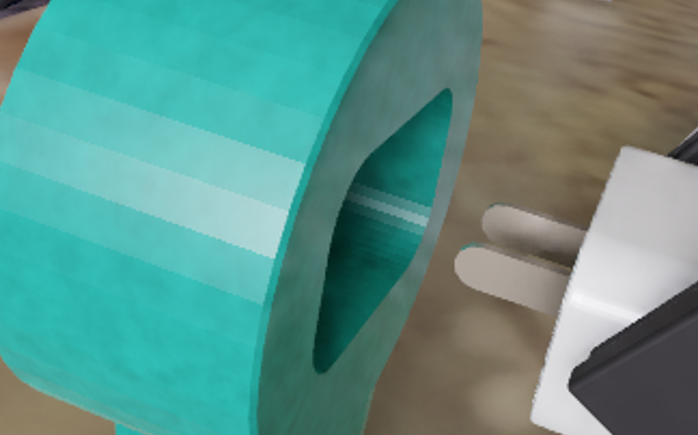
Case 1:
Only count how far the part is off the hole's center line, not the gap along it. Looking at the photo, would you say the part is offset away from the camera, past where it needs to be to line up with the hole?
No
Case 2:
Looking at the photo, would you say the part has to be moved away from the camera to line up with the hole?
Yes
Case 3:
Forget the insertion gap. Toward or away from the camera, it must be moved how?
Away from the camera
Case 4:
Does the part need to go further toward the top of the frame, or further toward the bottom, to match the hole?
Further toward the bottom
